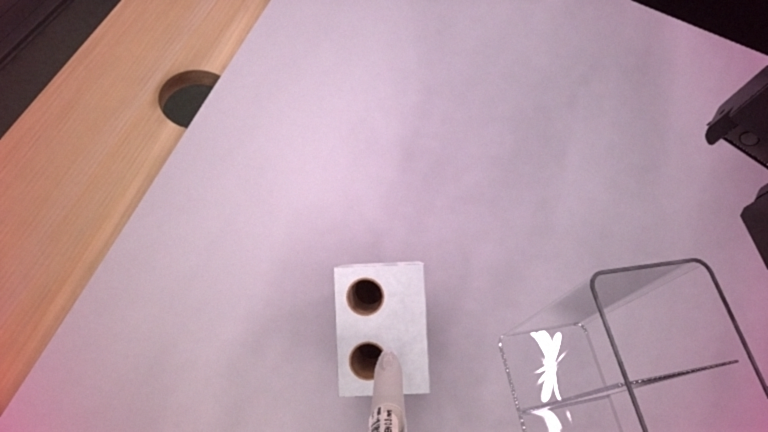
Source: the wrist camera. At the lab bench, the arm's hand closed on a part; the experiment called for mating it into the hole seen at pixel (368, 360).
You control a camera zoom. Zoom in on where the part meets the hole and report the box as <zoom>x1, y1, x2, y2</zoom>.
<zoom>320, 250, 460, 390</zoom>
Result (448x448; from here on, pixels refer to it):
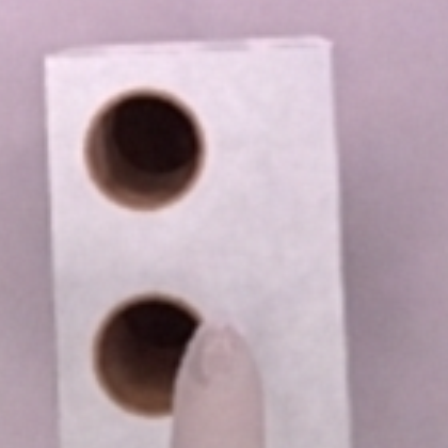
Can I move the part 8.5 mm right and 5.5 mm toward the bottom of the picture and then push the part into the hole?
No. That move goes the wrong way. Tilt the part's back end 10° toward the top of the picture, pivoting on its leading end. Move the part 8.5 mm left and 5.5 mm toward the bottom of the picture. Then guide it straight in.
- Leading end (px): (220, 321)
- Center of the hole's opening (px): (153, 355)
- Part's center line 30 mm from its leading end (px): (218, 424)
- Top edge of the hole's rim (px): (153, 298)
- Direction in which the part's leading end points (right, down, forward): [0.01, -0.11, 0.99]
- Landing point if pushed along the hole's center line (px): (220, 311)
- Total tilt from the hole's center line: 10°
